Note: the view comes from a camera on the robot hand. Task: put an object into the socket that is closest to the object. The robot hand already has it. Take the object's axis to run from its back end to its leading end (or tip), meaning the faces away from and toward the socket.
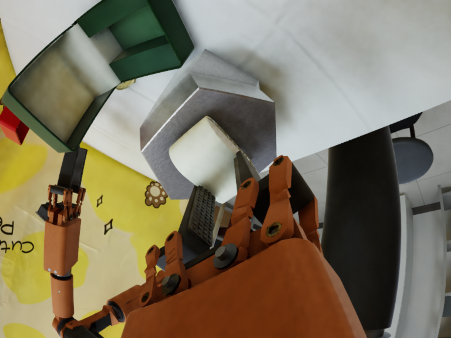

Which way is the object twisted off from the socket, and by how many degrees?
Clockwise, 5°

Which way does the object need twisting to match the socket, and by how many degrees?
Counterclockwise, 5°

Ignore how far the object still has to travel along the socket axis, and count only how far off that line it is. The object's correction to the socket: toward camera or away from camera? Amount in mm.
Away from camera, 13 mm.

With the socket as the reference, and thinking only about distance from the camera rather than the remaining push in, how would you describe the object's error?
Closer to the camera than the target

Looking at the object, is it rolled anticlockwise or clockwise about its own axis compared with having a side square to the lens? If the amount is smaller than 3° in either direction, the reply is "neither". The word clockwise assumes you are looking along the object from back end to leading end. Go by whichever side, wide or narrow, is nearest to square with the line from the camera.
Anticlockwise

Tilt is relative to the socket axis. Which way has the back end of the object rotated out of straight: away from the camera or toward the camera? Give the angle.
Toward the camera, 10°

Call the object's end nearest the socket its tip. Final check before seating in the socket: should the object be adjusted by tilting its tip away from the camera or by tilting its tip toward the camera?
It should be adjusted by tilting its tip 10° toward the camera.

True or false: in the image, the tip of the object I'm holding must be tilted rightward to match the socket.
False

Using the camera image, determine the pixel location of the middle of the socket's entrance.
(218, 155)

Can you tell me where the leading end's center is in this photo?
(213, 150)

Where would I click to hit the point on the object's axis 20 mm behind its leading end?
(216, 162)

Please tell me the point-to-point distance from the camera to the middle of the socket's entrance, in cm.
22.0 cm

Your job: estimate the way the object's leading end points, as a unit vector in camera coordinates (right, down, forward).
[-0.20, -0.58, 0.79]

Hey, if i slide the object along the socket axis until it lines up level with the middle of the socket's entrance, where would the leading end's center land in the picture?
(211, 147)
